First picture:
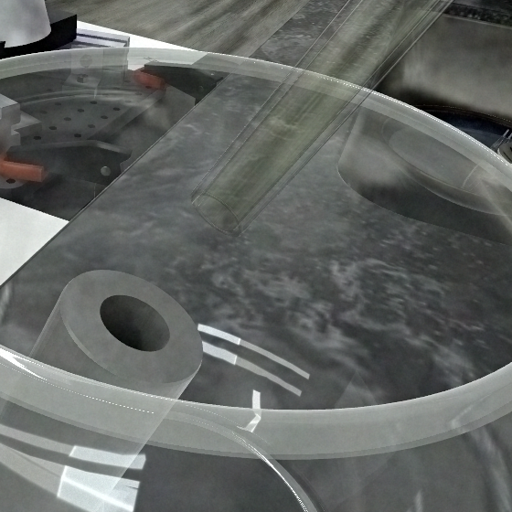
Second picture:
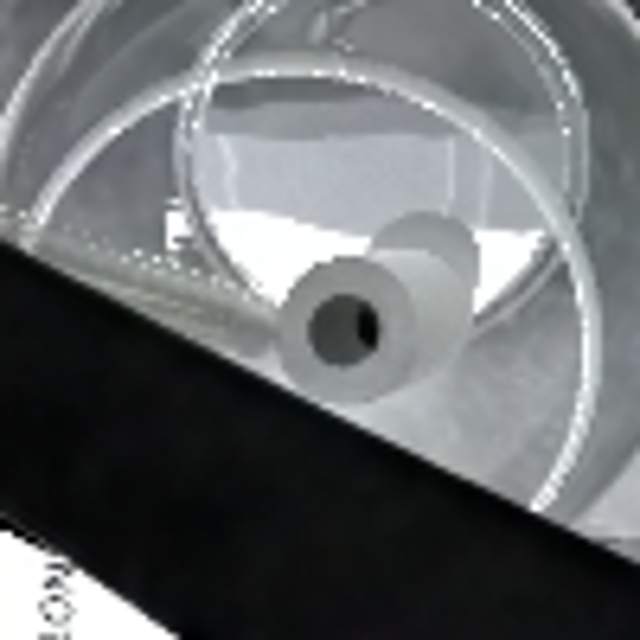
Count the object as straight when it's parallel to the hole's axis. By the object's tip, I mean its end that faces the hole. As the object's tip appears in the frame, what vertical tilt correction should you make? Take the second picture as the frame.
Tip tilted up

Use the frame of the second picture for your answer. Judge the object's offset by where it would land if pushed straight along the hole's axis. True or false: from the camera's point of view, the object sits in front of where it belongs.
False

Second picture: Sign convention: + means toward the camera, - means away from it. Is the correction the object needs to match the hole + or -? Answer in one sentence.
The correction is +.

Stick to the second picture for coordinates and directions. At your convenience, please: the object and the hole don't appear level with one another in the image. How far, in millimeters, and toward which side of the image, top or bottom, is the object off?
Toward the top, 3.4 mm

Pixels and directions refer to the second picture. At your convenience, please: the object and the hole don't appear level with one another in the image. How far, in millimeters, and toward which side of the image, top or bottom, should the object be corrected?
Toward the bottom, 3.4 mm
